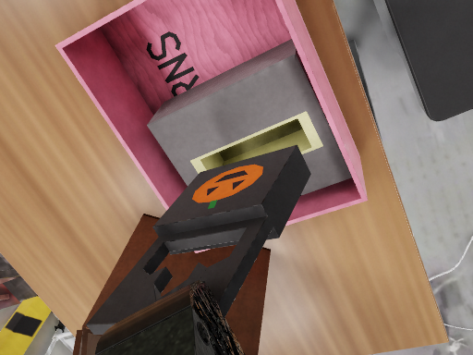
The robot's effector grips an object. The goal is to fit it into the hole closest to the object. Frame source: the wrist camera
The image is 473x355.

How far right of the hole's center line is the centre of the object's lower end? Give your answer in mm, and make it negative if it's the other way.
+1.3
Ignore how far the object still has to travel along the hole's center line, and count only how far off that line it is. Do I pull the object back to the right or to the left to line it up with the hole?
left
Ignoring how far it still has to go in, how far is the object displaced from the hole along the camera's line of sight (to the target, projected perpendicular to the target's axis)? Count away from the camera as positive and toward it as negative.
-4.9 mm
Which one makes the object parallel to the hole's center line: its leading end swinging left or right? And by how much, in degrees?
left, 14 degrees
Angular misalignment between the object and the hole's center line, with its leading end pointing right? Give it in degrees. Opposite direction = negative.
+14
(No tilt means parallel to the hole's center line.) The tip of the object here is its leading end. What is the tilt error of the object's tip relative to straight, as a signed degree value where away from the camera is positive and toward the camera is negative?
-6°
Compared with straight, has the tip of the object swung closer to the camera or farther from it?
closer
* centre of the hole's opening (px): [254, 153]
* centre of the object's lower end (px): [252, 173]
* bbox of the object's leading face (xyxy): [199, 144, 311, 197]
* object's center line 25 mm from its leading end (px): [234, 199]
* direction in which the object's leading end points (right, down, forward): [0.39, -0.53, 0.76]
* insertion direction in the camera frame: [0.14, -0.52, 0.84]
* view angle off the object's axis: 39 degrees
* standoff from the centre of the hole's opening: 30.4 mm
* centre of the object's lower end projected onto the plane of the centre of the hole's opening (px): [258, 147]
